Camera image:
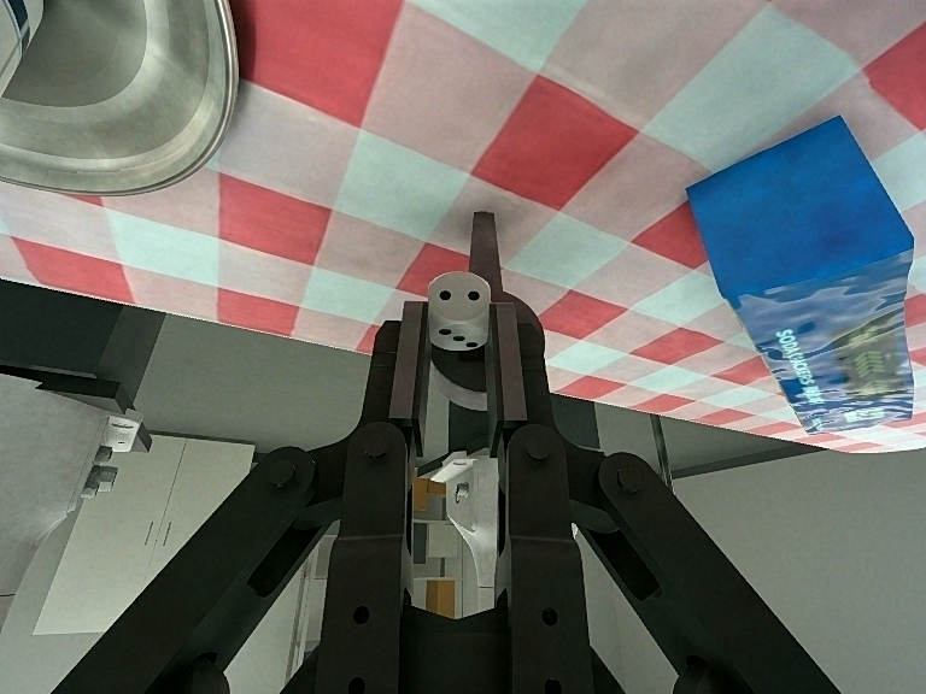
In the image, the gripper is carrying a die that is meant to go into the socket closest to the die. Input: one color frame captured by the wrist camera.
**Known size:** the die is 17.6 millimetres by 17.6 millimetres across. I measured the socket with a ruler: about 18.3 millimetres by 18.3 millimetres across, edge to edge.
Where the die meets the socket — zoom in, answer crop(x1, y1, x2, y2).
crop(360, 210, 570, 420)
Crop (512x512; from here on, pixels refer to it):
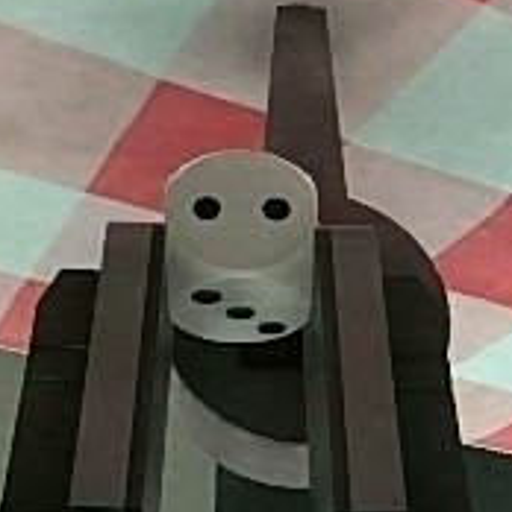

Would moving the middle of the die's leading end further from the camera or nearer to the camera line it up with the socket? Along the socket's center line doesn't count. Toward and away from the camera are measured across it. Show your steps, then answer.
Leading end at [238, 284], socket at [305, 309]
Gap along the axis ≈ 10.5 mm
Pushed straight in, it lands at [236, 322]
Its miss has a component of 19.7 px nearer to the camera
Scale that way ≈ 6.38 px/mm
Offset = 19.7 / 6.38 = 3.1 mm
So: further

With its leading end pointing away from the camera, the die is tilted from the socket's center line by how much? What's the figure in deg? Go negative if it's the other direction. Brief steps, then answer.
Leading end at [238, 284]
10 mm back along its center line: [240, 243]
If it were straight, that would be at [240, 243]
The difference has a component of 0.3 px nearer to the camera
At about 7.09 px/mm, that's 0.3 / 7.09 = 0.0 mm
Its back end leans asin(0.0 / 10) = 0° that way
So: 0

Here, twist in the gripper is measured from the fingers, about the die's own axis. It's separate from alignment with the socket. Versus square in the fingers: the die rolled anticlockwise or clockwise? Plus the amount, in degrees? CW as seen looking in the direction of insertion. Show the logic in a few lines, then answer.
Across its leading end, its midline runs from [170, 283] to [306, 285]
Square in the fingers, that would run from [170, 283] to [306, 286]
So it's rolled about 1° anticlockwise
So: 1 degree anticlockwise
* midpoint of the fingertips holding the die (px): [238, 319]
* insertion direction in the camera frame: [-0.03, 0.45, 0.89]
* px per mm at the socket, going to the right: 7.2
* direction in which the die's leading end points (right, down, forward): [-0.03, 0.45, 0.89]
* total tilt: 0 degrees
